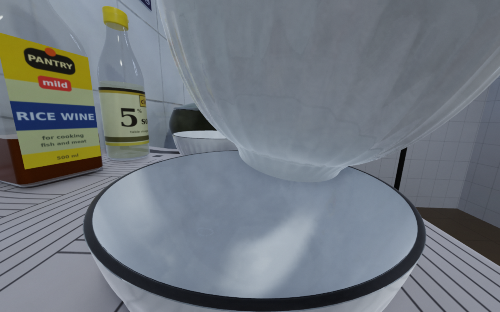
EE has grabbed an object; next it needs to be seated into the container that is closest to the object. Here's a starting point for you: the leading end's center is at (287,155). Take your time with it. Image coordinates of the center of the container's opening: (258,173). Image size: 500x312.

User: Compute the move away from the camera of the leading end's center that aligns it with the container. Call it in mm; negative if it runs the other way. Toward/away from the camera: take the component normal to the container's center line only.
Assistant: -15.7

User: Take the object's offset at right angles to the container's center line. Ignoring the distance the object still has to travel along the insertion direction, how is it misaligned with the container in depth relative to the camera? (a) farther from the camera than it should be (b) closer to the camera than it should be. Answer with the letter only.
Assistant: a

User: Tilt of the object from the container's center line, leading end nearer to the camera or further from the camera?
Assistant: Further
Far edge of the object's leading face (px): (286,140)
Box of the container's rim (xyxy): [94, 150, 417, 297]
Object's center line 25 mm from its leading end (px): (296,109)
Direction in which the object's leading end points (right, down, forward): [-0.12, 0.92, 0.36]
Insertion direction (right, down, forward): [-0.04, 0.98, 0.18]
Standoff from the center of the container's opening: 6.6 mm
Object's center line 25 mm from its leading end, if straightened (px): (291,109)
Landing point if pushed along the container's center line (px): (287,166)
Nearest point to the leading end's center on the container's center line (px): (258,160)
